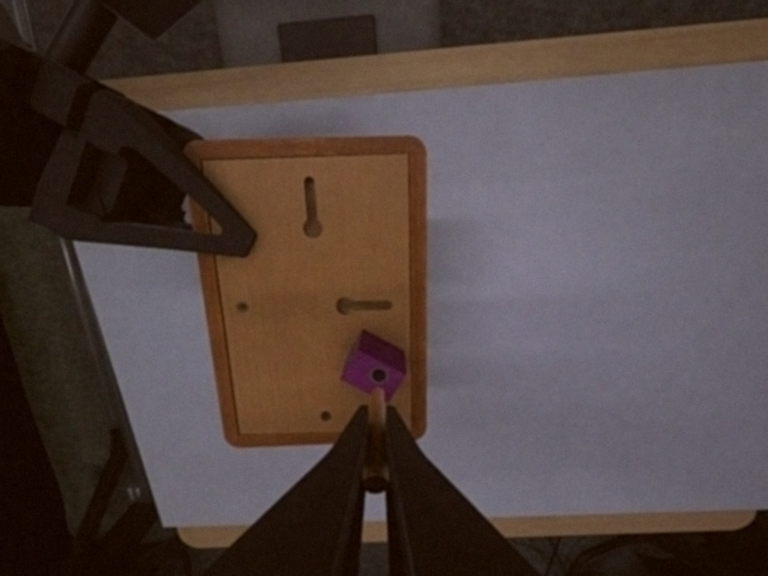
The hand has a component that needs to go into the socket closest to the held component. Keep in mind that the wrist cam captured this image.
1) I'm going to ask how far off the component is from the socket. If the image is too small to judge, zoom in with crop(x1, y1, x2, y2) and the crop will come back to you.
crop(330, 320, 450, 440)
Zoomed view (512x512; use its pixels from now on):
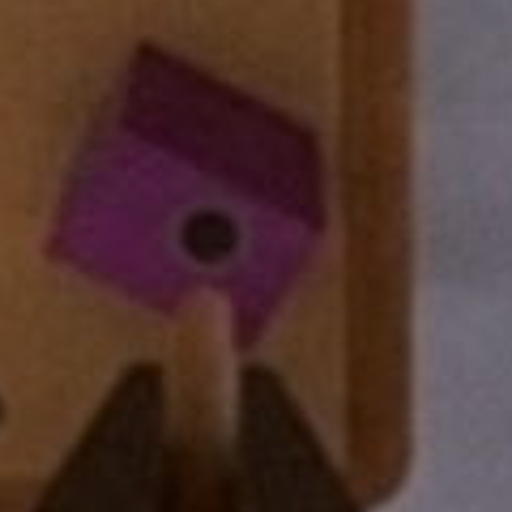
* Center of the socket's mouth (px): (209, 236)
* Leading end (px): (204, 309)
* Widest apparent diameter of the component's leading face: 52 px
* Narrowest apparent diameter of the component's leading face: 44 px
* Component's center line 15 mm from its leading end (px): (201, 422)
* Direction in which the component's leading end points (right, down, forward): [0.00, -0.32, 0.95]
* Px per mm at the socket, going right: 9.0
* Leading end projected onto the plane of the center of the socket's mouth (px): (210, 220)

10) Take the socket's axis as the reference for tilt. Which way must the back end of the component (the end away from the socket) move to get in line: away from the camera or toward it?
Toward it

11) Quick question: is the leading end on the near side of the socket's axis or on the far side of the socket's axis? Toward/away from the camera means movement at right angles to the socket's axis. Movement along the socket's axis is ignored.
Near side

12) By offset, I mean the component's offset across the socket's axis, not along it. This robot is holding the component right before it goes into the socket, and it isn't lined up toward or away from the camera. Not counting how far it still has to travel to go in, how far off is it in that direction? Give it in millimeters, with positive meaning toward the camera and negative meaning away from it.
+2 mm
